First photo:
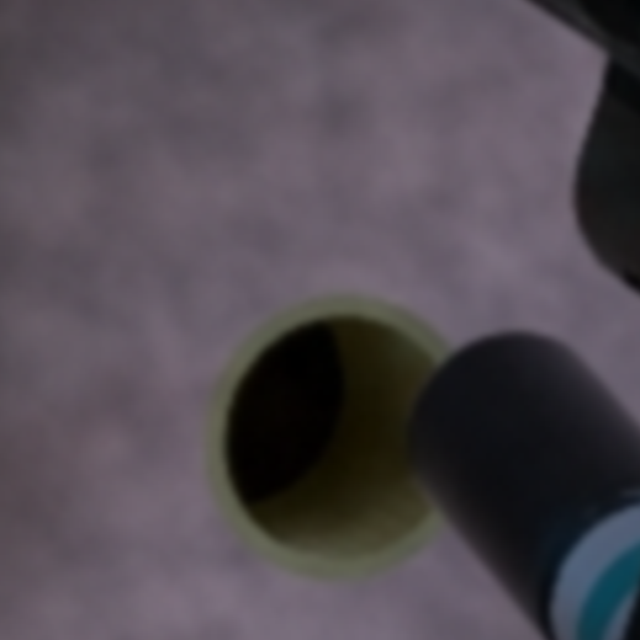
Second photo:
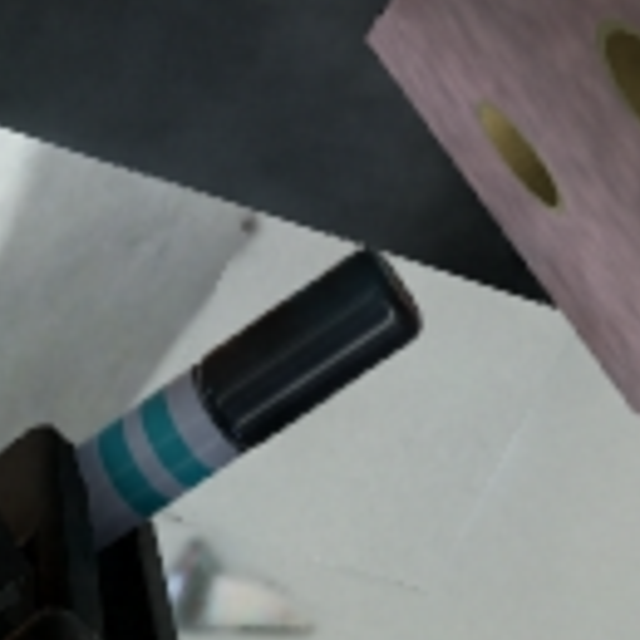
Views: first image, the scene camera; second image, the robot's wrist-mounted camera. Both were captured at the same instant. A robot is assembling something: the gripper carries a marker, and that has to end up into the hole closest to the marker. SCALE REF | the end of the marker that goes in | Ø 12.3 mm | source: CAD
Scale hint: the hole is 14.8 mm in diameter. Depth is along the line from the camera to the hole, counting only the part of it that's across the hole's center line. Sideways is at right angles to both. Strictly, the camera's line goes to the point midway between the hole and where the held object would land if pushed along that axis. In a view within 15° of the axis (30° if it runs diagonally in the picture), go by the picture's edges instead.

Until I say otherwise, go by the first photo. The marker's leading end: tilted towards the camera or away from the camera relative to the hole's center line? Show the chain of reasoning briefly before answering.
Leading end at (496, 418)
20 mm back along its center line: (613, 555)
If it were straight, that would be at (605, 464)
The difference has a component of 47.8 px away from the camera
At about 16.33 px/mm, that's 47.8 / 16.33 = 2.9 mm
Its rear end leans asin(2.9 / 20) = 8° that way, so its leading end points towards the camera
Answer: Towards
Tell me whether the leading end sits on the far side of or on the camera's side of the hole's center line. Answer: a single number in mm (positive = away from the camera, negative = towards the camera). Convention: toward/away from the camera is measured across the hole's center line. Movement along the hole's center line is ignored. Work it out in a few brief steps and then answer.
The first photo: leading end at (496, 418), hole at (341, 438)
The second photo: leading end at (399, 285), hole at (519, 157)
Let g be the gap along the axis, d the offset away from the first photo's camera, and s the offset downward in the first photo
s ≈ -4.7 mm
In the first photo it looks 7.9 mm out along the axis: 0.33 g + 0.94 d + 0.01 s = 7.9
In the second photo it looks 20.5 mm out along the axis: 0.97 g + 0.16 d + 0.19 s = 20.5
Solving: g = 21.9 mm, d = 0.8 mm
Answer: 0.8
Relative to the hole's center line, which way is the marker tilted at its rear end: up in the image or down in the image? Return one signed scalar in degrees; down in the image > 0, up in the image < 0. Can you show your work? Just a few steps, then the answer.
Leading end at (496, 418)
20 mm back along its center line: (613, 555)
If it were straight, that would be at (605, 464)
The difference has a component of 80.5 px down in the image
At about 17.52 px/mm, that's 80.5 / 17.52 = 4.6 mm
Its rear end leans asin(4.6 / 20) = 13° that way, so its leading end points up in the image
Answer: 13
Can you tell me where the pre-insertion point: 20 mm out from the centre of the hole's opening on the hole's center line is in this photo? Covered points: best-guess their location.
(443, 483)
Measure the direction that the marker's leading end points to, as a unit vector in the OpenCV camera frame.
[-0.38, -0.43, 0.82]
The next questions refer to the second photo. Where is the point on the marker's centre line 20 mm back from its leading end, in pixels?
(262, 379)
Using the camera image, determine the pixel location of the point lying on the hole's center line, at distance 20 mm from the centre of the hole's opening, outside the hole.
(391, 252)
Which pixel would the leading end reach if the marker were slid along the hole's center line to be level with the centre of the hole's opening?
(542, 177)
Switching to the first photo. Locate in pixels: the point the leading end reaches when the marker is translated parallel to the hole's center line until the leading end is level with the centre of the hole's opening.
(382, 370)
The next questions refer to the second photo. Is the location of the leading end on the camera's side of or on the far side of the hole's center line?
Camera's side
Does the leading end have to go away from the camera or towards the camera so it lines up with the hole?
Away
